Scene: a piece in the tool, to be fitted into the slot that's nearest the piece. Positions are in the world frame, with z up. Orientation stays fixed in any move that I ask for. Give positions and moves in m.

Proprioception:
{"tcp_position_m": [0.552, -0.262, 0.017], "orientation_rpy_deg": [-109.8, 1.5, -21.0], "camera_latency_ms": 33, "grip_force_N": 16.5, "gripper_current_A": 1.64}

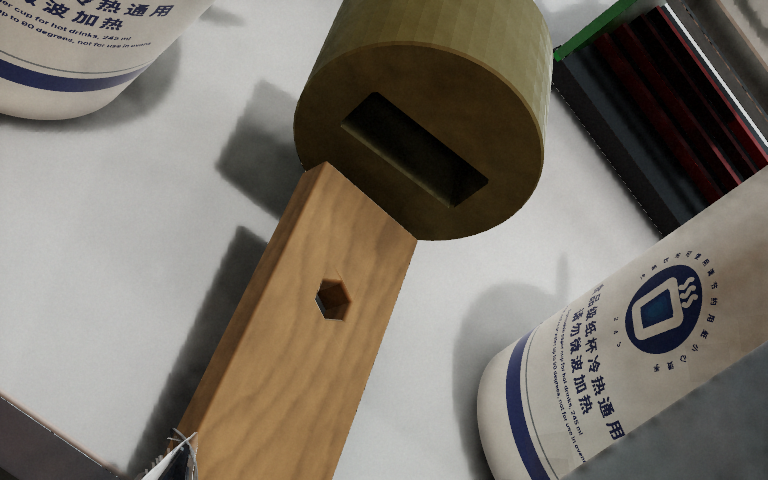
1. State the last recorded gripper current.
1.64 A
